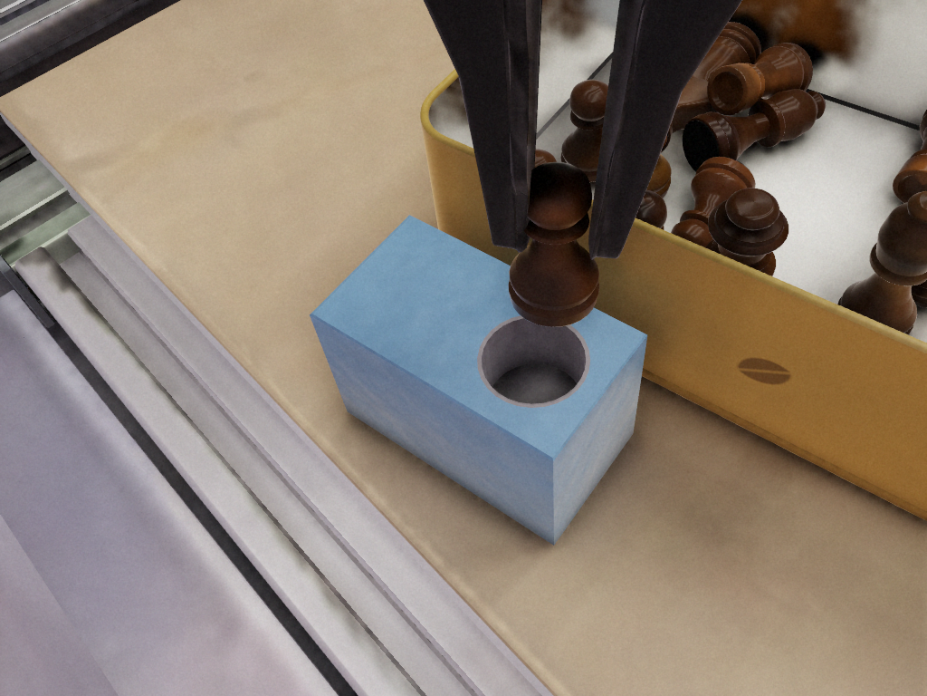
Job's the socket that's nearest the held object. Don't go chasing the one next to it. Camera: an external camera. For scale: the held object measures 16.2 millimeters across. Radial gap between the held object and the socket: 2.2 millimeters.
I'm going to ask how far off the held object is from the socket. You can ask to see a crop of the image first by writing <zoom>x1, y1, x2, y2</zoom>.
<zoom>390, 80, 780, 470</zoom>
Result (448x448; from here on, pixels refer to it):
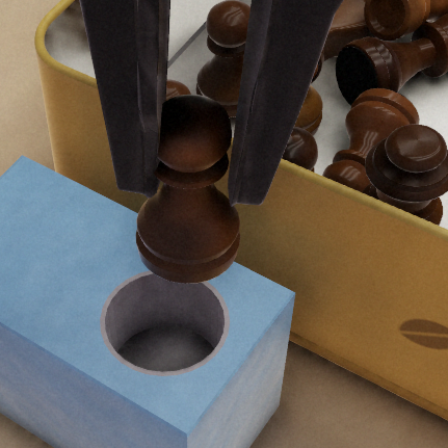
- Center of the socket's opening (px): (164,320)
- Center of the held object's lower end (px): (187,250)
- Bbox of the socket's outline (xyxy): [105, 272, 224, 371]
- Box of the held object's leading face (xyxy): [137, 216, 237, 286]
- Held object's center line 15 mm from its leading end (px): (188,178)
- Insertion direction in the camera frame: [0.09, 0.57, 0.82]
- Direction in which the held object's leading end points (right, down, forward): [0.06, 0.66, 0.75]

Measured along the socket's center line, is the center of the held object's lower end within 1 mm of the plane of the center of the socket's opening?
No
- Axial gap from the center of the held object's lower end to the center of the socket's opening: 17 mm
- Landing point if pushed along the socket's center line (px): (187,313)
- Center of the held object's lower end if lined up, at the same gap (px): (161,258)

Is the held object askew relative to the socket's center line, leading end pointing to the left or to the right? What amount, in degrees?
Left, 1°

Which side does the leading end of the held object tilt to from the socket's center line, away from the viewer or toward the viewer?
Toward

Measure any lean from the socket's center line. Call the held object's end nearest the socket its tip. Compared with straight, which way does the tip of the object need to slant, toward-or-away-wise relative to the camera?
Away from the camera

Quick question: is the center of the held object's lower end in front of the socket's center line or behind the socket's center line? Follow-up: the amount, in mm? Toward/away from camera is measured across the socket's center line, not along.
Behind, 1 mm

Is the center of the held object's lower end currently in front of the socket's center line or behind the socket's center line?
Behind
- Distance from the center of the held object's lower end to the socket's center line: 4 mm
